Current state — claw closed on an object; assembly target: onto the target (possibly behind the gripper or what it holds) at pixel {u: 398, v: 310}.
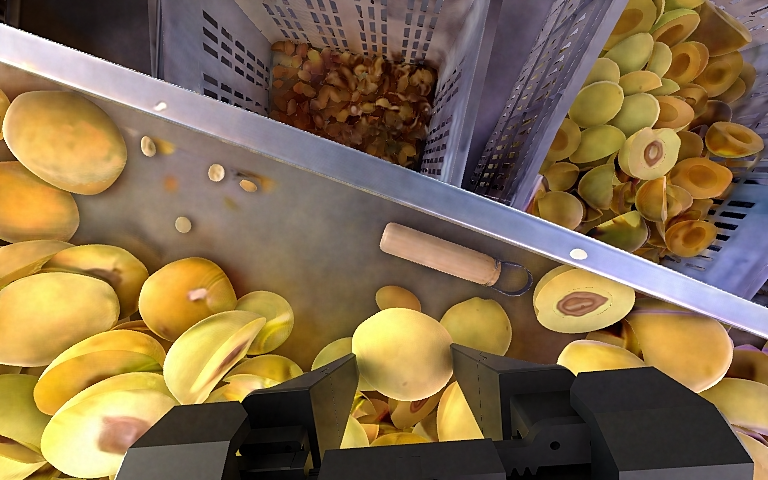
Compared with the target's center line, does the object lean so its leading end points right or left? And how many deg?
left, 0.5°
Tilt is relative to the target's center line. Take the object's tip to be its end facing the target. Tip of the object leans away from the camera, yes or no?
No
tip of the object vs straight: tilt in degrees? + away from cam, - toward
-2.8°
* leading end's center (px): (403, 349)
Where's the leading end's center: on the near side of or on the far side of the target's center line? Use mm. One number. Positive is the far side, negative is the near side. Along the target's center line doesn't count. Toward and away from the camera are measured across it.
4.3
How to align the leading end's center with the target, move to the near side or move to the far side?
near side
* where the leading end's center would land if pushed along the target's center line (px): (400, 315)
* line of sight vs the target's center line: 29.8°
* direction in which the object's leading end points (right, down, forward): [-0.01, -0.31, 0.95]
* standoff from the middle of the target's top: 43.2 mm
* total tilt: 2.8°
